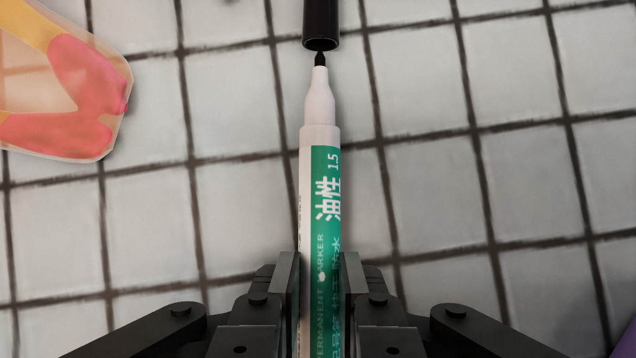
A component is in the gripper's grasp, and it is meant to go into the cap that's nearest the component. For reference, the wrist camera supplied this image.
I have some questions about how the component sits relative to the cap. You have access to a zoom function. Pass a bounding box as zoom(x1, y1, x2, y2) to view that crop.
zoom(240, 0, 360, 120)
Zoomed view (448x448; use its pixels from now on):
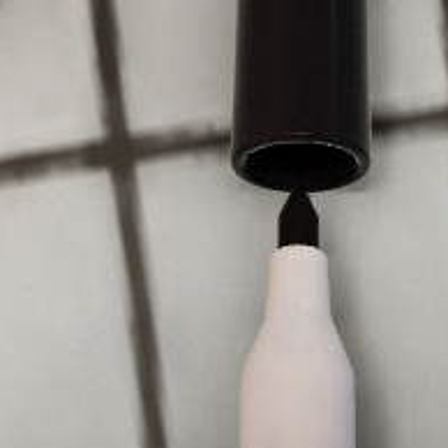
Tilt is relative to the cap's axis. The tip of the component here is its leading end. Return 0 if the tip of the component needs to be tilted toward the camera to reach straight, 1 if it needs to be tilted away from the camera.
0
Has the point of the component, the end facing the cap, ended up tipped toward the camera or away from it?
Away from it
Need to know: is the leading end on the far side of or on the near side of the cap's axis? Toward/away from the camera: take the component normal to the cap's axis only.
near side
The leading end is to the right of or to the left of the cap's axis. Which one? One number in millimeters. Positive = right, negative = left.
0
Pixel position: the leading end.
[298, 191]
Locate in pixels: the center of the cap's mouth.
[300, 167]
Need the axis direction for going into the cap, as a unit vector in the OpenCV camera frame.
[0.01, -0.99, 0.10]
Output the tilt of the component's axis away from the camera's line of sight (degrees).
64
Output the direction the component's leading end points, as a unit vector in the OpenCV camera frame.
[0.00, -0.98, 0.17]
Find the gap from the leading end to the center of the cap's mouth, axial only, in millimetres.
4
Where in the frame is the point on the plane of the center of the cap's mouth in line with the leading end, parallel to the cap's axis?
[298, 156]
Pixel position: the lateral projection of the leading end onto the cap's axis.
[300, 202]
